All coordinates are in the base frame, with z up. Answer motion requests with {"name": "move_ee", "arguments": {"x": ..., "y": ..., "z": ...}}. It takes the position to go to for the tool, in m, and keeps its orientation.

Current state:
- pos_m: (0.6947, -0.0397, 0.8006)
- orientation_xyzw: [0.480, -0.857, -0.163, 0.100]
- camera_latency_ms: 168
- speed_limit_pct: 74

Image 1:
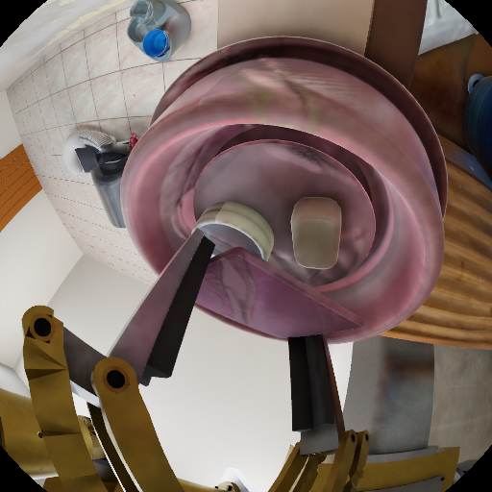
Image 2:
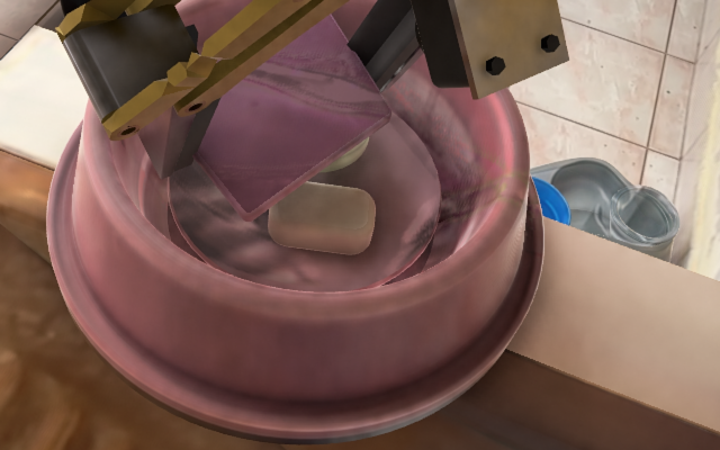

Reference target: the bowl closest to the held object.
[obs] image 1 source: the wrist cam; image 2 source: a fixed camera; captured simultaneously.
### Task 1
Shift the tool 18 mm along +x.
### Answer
{"name": "move_ee", "arguments": {"x": 0.7127, "y": -0.0397, "z": 0.8006}}

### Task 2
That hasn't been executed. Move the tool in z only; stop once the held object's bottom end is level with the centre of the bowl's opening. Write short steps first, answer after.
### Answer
Now at (0.6947, -0.0397, 0.8006)
Move by (0.0000, 0.0000, -0.0019)
x: 0.6947 + 0.0000 = 0.6947
y: -0.0397 + 0.0000 = -0.0397
z: 0.8006 - 0.0019 = 0.7987
Answer: {"name": "move_ee", "arguments": {"x": 0.6947, "y": -0.0397, "z": 0.7987}}
